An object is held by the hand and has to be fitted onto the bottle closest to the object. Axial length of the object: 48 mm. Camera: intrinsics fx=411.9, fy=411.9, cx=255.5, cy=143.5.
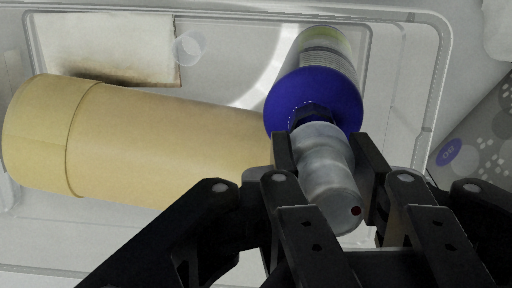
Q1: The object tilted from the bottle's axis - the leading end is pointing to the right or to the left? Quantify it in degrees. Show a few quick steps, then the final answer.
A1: Leading end at [315, 151]
30 mm back along its center line: [330, 186]
If it were straight, that would be at [319, 187]
The difference has a component of 10.6 px to the right
At about 2.84 px/mm, that's 10.6 / 2.84 = 3.7 mm
Its back end leans asin(3.7 / 30) = 7° that way, so its leading end points to the left
So: Left, 7°
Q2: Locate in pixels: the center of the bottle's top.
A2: [313, 133]
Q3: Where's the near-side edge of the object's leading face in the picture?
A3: [312, 120]
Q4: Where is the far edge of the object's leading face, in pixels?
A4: [318, 180]
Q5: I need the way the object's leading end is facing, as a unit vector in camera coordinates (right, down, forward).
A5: [-0.04, -0.39, 0.92]
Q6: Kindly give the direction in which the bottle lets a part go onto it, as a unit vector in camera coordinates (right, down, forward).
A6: [0.09, -0.41, 0.91]
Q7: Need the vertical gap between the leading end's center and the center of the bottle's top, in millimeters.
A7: 19.4 mm
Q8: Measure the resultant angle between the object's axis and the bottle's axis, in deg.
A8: 7°
